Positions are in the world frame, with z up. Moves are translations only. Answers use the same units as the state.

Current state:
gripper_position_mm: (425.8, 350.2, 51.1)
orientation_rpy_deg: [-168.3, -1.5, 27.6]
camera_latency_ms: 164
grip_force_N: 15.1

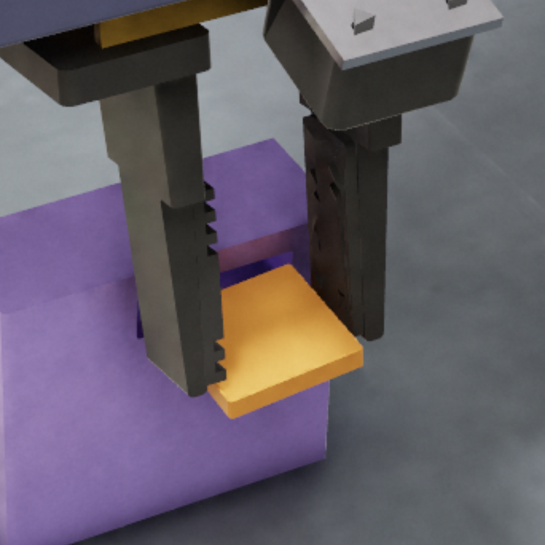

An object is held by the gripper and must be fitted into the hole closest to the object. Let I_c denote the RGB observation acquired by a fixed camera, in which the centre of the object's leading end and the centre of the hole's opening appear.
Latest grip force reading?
15.1 N

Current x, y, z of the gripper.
(425.8, 350.2, 51.1)
